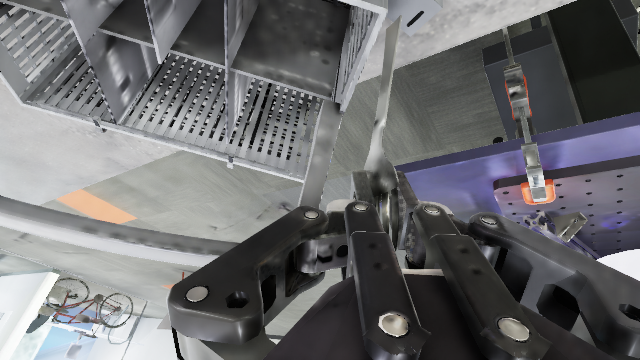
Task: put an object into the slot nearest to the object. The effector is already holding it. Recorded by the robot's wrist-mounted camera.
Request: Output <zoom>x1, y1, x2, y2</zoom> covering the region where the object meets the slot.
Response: <zoom>340, 0, 450, 110</zoom>
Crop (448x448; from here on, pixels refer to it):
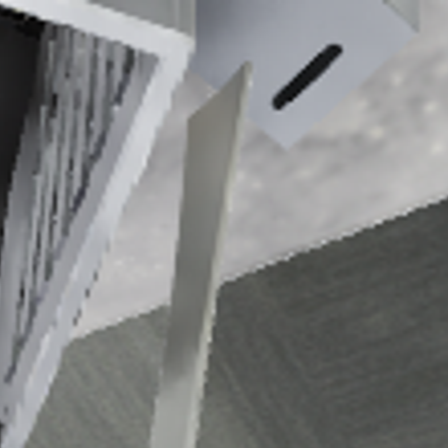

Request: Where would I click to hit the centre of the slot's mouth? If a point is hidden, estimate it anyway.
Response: (306,77)

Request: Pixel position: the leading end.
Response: (220,92)

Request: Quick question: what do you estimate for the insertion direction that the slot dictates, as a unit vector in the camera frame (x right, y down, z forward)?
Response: [0.17, -0.83, 0.54]

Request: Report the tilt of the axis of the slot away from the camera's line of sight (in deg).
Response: 31°

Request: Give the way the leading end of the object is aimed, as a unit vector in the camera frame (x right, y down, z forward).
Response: [0.16, -0.84, 0.52]

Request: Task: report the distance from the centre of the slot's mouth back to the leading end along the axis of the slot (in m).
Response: 0.016 m

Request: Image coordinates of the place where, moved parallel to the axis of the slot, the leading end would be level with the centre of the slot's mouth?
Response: (225,38)

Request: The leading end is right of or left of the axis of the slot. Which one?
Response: left

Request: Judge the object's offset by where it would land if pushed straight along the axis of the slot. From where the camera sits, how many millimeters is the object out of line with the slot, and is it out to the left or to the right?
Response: 14 mm, to the left

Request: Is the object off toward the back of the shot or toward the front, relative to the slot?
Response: Toward the front

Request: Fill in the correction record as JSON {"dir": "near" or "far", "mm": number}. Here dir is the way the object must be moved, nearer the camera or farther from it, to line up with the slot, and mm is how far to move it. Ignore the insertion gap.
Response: {"dir": "far", "mm": 8}

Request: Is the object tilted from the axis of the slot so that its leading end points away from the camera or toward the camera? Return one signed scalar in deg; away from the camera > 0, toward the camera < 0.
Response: -1

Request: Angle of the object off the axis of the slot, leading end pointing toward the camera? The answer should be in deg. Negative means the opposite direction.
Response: 1
